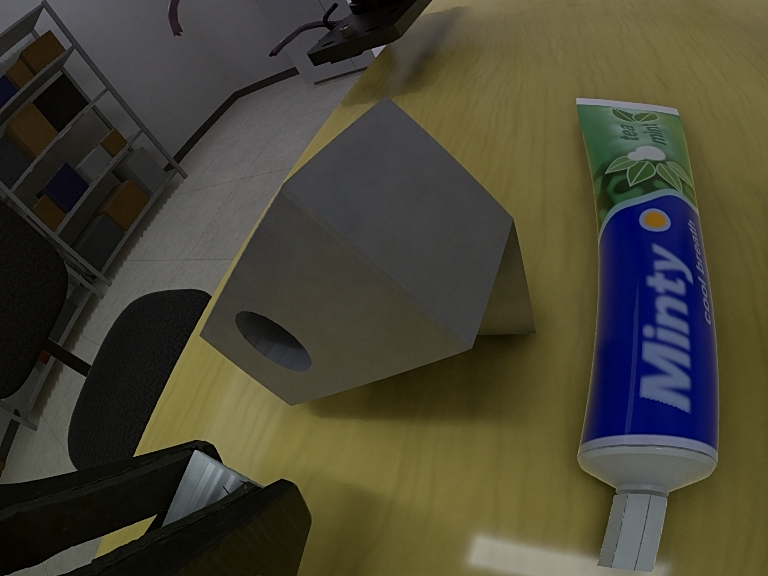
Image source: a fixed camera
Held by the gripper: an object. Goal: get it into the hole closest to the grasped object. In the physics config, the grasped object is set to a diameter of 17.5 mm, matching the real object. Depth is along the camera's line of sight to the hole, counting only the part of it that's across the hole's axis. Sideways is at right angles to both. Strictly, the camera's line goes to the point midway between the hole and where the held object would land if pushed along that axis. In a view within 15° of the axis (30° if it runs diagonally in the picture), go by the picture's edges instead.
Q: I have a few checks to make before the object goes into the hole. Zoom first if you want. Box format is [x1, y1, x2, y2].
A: [60, 166, 470, 576]
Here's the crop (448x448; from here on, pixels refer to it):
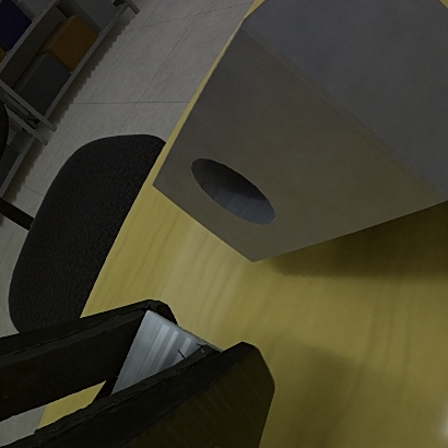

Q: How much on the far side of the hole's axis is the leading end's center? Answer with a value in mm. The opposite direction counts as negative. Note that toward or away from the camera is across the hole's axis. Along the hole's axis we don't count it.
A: -9

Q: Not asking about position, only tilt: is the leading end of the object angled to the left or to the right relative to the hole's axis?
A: left

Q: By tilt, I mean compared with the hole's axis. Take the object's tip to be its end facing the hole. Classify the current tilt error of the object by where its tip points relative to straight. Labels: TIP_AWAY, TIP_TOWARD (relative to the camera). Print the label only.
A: TIP_TOWARD

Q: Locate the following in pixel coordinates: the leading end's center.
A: (194, 335)

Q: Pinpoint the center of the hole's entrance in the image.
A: (231, 193)

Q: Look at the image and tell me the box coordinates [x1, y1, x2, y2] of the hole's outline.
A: [191, 158, 274, 224]

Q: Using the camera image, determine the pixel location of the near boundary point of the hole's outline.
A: (241, 174)

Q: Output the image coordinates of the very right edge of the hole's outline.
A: (273, 221)

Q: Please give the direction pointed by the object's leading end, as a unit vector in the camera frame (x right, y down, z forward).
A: [0.37, -0.75, 0.55]

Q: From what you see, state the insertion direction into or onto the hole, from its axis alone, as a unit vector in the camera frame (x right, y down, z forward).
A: [0.40, -0.69, 0.61]

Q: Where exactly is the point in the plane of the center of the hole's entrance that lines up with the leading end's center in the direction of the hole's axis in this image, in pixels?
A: (277, 202)

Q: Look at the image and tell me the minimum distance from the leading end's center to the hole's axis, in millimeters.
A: 13 mm
